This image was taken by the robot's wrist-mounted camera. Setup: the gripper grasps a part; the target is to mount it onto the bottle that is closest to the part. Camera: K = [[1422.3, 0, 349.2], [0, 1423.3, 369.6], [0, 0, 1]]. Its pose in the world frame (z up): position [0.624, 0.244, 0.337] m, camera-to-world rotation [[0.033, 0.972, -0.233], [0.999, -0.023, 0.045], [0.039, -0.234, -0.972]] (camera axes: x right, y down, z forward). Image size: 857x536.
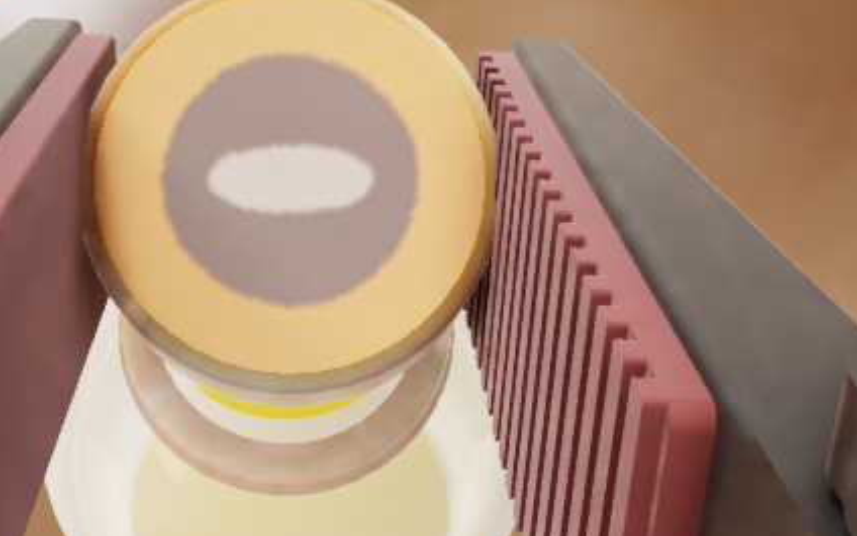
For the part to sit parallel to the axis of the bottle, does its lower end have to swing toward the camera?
Yes
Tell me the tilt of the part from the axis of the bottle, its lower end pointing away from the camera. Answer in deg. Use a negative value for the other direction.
9
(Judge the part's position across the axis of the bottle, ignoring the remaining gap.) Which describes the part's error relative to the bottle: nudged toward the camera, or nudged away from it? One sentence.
It's nudged away from the camera.
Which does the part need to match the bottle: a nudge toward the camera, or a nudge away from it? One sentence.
It needs a nudge toward the camera.
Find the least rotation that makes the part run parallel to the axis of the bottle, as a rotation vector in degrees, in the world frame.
[0, -9, 0]
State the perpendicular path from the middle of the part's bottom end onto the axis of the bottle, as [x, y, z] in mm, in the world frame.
[1.9, -0.5, 0.0]
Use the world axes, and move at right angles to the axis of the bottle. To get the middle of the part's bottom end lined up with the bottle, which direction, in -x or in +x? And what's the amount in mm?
+x, 2 mm
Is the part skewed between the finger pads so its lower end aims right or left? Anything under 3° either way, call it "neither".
neither
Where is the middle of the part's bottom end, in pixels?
(291, 214)
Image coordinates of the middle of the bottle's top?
(287, 314)
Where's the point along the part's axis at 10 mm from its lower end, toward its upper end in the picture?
(290, 189)
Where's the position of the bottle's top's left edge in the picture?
(119, 316)
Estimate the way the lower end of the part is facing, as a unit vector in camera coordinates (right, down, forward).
[-0.04, 0.09, 1.00]
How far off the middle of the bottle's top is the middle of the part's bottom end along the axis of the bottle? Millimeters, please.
24 mm
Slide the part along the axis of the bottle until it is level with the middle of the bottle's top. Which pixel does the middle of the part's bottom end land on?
(291, 297)
